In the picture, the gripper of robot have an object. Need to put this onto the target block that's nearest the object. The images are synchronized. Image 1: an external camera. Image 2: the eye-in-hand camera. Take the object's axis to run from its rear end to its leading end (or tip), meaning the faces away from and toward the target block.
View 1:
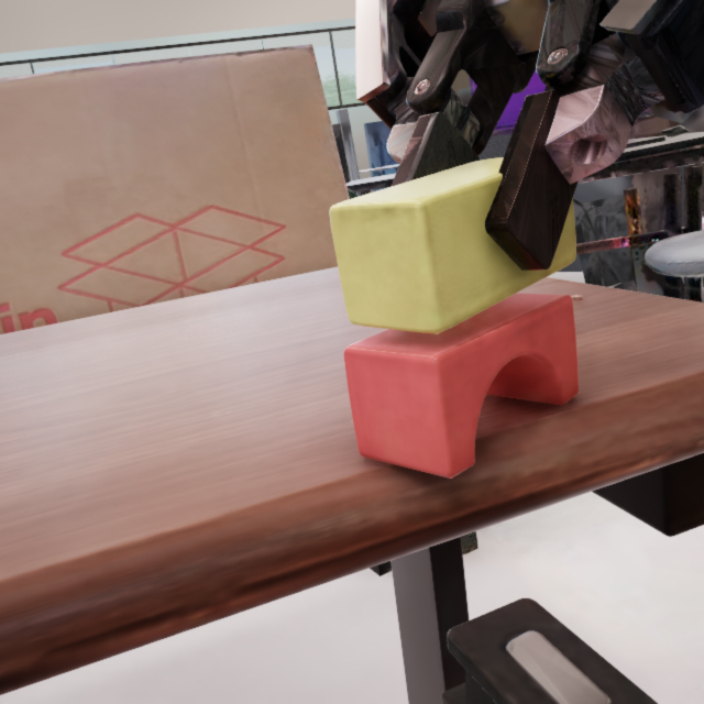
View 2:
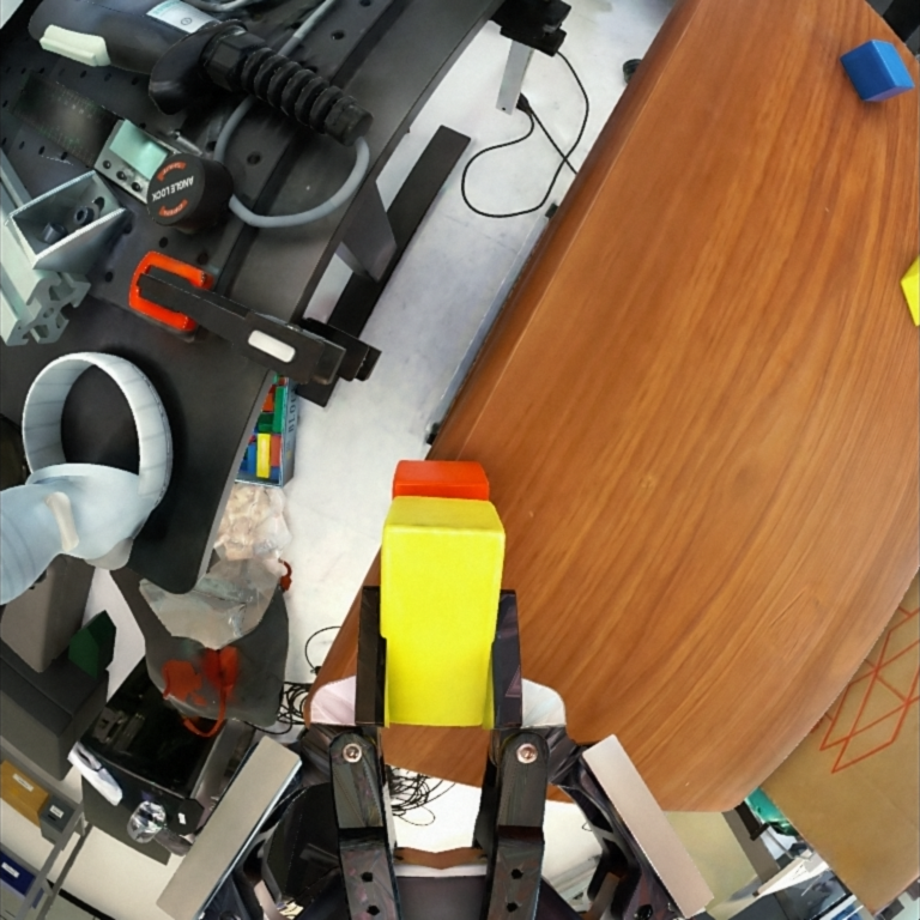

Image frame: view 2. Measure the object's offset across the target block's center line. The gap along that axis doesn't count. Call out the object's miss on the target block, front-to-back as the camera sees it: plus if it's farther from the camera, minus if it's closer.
+3 mm
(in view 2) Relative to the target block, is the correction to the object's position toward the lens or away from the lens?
Toward the lens
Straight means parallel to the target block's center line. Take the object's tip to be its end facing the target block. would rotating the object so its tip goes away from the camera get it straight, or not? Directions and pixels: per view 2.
no
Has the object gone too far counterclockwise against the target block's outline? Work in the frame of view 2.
No
